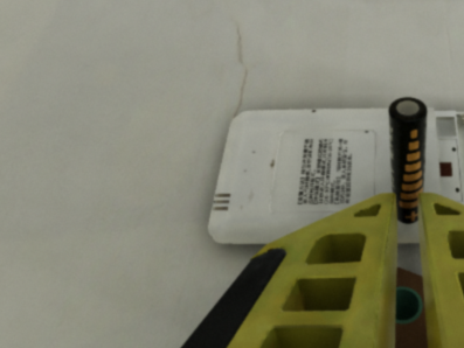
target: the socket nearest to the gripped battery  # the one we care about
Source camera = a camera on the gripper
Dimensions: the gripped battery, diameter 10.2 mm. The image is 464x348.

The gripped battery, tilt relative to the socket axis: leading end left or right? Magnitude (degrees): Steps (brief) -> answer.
Leading end at (407, 212)
30 mm back along its center line: (407, 147)
If it were straight, that would be at (406, 124)
The difference has a component of 0.6 px right
At about 3.3 px/mm, that's 0.6 / 3.3 = 0.2 mm
Its tail end leans asin(0.2 / 30) = 0° that way
=> 0°

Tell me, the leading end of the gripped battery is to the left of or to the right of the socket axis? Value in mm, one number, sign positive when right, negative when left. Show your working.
Leading end at (407, 212), socket at (402, 304)
Gap along the axis ≈ 29.2 mm
Pushed straight in, it lands at (409, 291)
Its miss has a component of 7.1 px right
Scale that way ≈ 2.98 px/mm
Offset = 7.1 / 2.98 = 2.4 mm
=> +2.4

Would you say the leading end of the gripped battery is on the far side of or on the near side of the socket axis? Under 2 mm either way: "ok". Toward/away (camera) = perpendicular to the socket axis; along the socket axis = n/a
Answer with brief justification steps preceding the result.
Leading end at (407, 212), socket at (402, 304)
Gap along the axis ≈ 29.2 mm
Pushed straight in, it lands at (409, 291)
Its miss has a component of 12.7 px to the far side
Scale that way ≈ 2.66 px/mm
Offset = 12.7 / 2.66 = 4.8 mm
=> Far side

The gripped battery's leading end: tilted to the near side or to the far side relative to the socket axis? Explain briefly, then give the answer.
If it were straight, the gripped battery would be seen about 56° from end-on
It's seen about 33° from end-on
Its tail end leans 56 - 33 = 23° to the near side, so its leading end points to the far side
=> Far side
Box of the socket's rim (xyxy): [385, 289, 419, 320]
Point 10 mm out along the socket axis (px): (401, 276)
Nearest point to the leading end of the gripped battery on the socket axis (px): (400, 221)
